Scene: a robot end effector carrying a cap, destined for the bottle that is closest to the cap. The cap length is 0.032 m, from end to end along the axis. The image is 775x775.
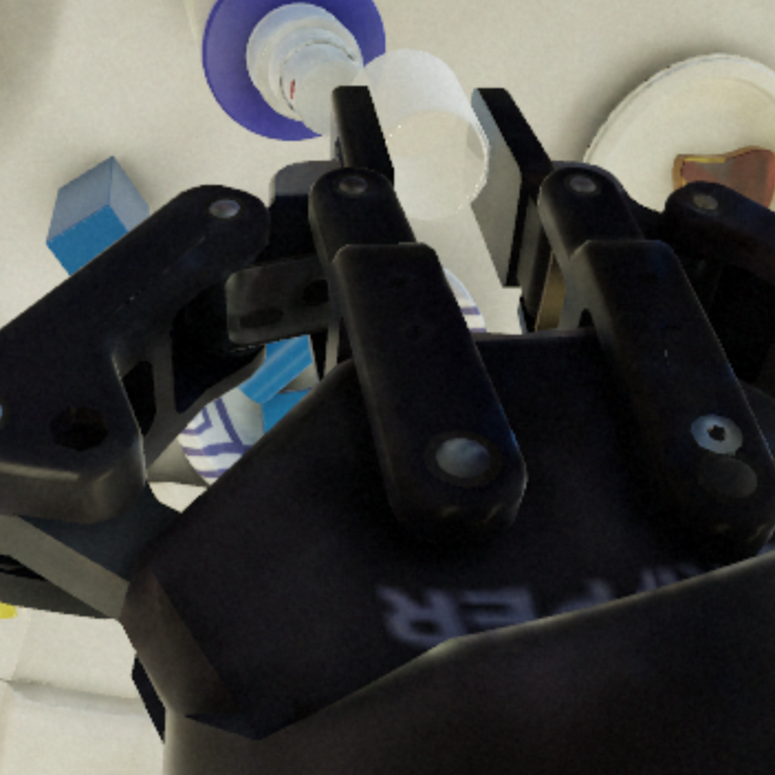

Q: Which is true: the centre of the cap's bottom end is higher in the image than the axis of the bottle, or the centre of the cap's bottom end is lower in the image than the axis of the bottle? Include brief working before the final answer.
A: Leading end at (404, 106), bottle at (334, 98)
Gap along the axis ≈ 10.5 mm
Pushed straight on, it lands at (391, 93)
Its miss has a component of 3.7 px up in the image
Scale that way ≈ 4.47 px/mm
Offset = 3.7 / 4.47 = 0.8 mm
=> higher
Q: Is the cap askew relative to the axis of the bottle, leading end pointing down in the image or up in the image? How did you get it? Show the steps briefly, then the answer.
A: Leading end at (404, 106)
30 mm back along its center line: (431, 163)
If it were straight, that would be at (450, 150)
The difference has a component of 13.0 px down in the image
At about 5.41 px/mm, that's 13.0 / 5.41 = 2.4 mm
Its back end leans asin(2.4 / 30) = 5° that way, so its leading end points up in the image
=> up
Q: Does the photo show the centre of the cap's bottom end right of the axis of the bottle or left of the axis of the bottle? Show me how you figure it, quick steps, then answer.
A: Leading end at (404, 106), bottle at (334, 98)
Gap along the axis ≈ 10.5 mm
Pushed straight on, it lands at (391, 93)
Its miss has a component of 56.7 px right
Scale that way ≈ 4.47 px/mm
Offset = 56.7 / 4.47 = 12.7 mm
=> right
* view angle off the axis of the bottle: 19°
